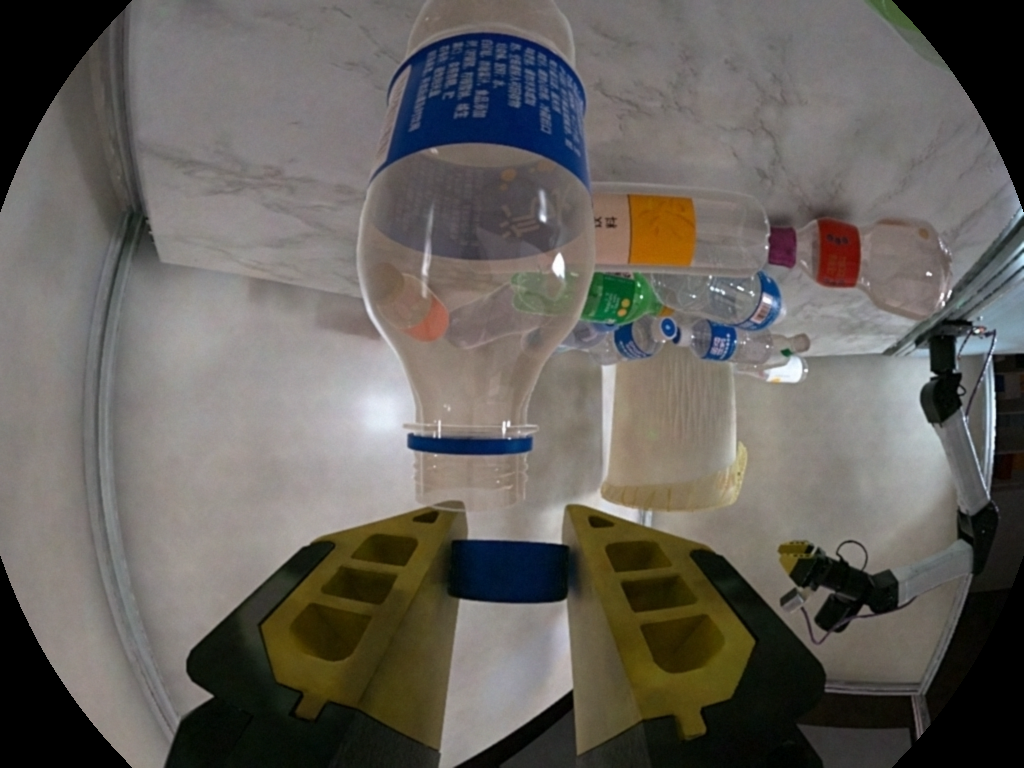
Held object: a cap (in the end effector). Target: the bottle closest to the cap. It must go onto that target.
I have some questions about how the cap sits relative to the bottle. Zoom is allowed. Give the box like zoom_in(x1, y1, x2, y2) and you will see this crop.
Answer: zoom_in(330, 440, 630, 740)
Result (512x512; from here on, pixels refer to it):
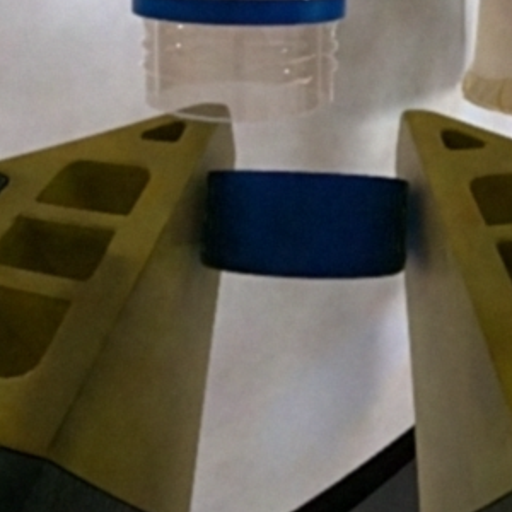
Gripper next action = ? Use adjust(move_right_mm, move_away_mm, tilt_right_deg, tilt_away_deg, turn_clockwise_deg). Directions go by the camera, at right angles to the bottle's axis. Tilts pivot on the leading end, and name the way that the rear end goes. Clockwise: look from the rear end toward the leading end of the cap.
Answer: adjust(-9.0, 1.2, 2, 25, 0)
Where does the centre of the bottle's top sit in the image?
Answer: (238, 99)
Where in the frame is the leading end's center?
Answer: (303, 181)
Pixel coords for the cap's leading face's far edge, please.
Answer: (297, 188)
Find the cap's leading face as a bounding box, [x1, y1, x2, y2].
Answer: [198, 169, 409, 189]
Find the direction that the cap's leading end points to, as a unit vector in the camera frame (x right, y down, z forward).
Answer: [0.04, -0.87, 0.50]
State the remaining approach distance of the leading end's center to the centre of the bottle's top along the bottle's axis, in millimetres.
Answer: 11.0 mm
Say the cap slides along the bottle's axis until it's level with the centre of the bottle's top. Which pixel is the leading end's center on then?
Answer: (306, 103)
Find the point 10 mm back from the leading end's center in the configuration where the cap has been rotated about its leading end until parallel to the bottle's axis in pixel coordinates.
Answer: (301, 246)
